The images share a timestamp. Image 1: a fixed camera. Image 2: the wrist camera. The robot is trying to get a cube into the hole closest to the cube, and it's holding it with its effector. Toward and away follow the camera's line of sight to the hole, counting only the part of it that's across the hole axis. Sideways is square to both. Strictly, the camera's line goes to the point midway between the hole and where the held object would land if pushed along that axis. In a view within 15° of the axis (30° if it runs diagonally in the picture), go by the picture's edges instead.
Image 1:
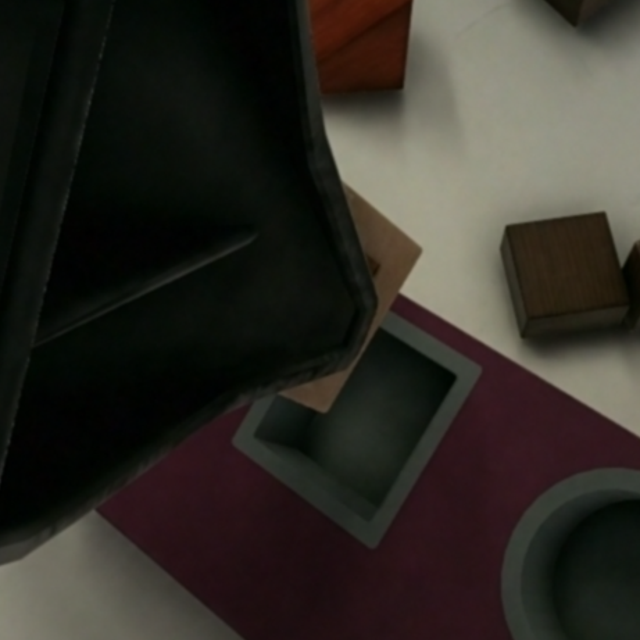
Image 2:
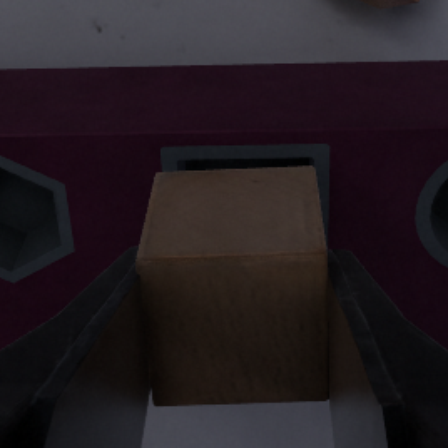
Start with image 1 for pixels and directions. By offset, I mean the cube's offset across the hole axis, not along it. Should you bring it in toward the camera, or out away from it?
Out away from it
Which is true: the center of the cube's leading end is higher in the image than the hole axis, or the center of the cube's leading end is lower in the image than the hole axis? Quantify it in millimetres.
Higher, 15.3 mm
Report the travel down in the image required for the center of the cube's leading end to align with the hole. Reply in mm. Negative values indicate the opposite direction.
15.3
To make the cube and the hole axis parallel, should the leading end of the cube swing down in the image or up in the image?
Up
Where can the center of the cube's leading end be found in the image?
[307, 291]
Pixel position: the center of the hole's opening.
[350, 407]
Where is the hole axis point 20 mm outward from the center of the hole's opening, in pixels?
[294, 386]
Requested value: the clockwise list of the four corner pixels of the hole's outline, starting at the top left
[333, 297], [458, 375], [369, 523], [251, 436]
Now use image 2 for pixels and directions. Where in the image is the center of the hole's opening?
[247, 215]
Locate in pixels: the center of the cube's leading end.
[239, 234]
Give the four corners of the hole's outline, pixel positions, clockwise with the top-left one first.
[176, 159], [314, 157], [312, 267], [184, 269]
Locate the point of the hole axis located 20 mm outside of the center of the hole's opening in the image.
[245, 267]
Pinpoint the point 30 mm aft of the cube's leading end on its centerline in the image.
[236, 334]
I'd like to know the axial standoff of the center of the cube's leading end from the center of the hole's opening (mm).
29.6 mm
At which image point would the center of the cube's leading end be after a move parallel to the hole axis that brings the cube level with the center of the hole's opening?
[241, 159]
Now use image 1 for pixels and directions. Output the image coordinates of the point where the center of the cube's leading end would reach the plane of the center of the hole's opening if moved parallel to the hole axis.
[390, 334]
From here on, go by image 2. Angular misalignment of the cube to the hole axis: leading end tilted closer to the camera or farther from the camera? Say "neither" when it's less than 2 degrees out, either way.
Farther
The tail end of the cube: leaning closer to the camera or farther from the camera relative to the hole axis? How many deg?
Closer, 3 degrees
